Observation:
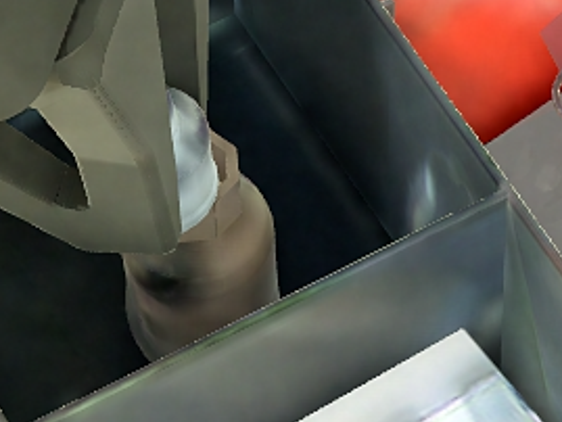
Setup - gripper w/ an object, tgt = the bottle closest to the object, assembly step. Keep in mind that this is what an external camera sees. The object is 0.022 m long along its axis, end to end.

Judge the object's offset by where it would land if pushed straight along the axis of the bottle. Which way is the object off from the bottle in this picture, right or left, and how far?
Left, 5.3 mm
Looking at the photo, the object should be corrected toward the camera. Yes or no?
No
